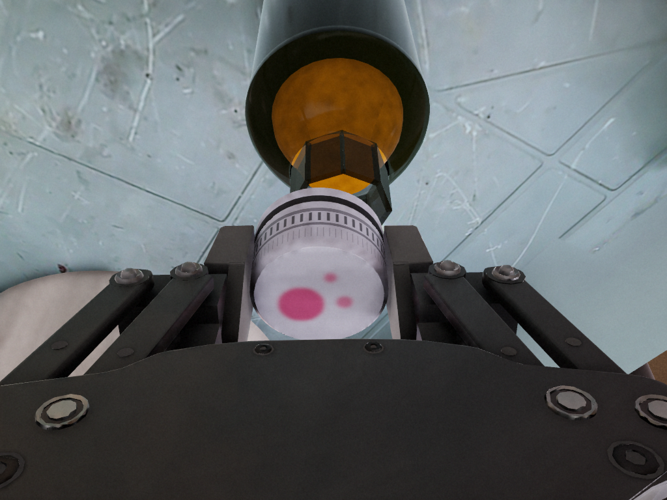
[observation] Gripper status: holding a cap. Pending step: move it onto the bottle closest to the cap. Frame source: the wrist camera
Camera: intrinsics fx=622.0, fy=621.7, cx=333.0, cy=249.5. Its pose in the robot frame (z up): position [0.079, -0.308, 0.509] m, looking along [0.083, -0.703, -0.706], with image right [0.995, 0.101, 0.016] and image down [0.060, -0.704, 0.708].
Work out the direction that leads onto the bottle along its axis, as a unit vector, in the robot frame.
[0.00, 0.00, -1.00]

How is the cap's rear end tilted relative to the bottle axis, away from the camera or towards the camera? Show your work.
Leading end at (319, 241)
10 mm back along its center line: (319, 270)
If it were straight, that would be at (319, 273)
The difference has a component of 3.2 px towards the camera
At about 3.17 px/mm, that's 3.2 / 3.17 = 1.0 mm
Its rear end leans asin(1.0 / 10) = 6° that way, so its leading end points away from the camera
Answer: Towards

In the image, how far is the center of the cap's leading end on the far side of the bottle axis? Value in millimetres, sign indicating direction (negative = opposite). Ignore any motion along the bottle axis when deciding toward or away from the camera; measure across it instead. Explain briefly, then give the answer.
Leading end at (319, 241), bottle at (340, 209)
Gap along the axis ≈ 7.0 mm
Pushed straight on, it lands at (319, 220)
Its miss has a component of 10.9 px away from the camera
Scale that way ≈ 3.21 px/mm
Offset = 10.9 / 3.21 = 3.4 mm
Answer: +3.4

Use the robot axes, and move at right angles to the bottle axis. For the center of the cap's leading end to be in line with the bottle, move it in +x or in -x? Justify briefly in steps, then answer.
Move right ≈ 5.0 mm, along [0.99, 0.11, 0.00]
Move away from the camera ≈ -3.4 mm, along [0.11, -0.99, 0.00]
x: 5.0 × 0.99 + -3.4 × 0.11 = 4.6 mm
Answer: +x

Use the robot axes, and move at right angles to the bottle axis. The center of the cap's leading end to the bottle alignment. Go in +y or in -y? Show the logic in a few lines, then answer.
Move right ≈ 5.0 mm, along [0.99, 0.11, 0.00]
Move away from the camera ≈ -3.4 mm, along [0.11, -0.99, 0.00]
y: 5.0 × 0.11 + -3.4 × -0.99 = 3.9 mm
Answer: +y

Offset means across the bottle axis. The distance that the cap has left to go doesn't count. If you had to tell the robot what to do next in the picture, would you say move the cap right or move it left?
I'd say move it right.

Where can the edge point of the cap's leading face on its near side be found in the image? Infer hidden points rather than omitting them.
(317, 187)

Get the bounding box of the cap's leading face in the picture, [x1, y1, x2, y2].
[255, 187, 383, 288]
